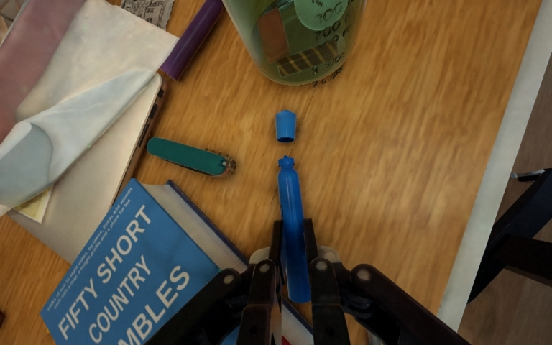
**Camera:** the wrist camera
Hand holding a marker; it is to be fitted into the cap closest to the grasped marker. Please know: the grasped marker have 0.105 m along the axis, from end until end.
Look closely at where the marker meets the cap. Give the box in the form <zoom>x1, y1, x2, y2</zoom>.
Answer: <zoom>250, 110, 350, 210</zoom>
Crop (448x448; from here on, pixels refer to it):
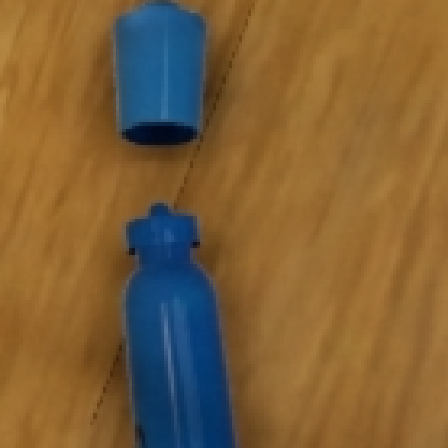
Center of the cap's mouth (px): (159, 134)
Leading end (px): (158, 202)
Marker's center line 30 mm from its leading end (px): (177, 371)
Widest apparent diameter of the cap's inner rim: 74 px
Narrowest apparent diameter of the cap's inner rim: 23 px
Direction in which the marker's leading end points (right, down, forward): [-0.11, -0.99, 0.11]
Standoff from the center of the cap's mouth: 14.8 mm
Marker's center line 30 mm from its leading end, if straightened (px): (157, 372)
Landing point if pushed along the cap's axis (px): (158, 121)
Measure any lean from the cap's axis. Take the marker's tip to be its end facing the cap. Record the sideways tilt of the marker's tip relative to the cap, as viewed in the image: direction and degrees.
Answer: Left, 7°
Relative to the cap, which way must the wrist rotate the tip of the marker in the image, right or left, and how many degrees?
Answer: Right, 7 degrees
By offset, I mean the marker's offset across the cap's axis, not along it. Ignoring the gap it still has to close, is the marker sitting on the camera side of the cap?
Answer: Yes
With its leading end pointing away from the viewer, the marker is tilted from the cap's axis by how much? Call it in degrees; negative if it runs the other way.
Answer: -1
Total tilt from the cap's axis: 7°
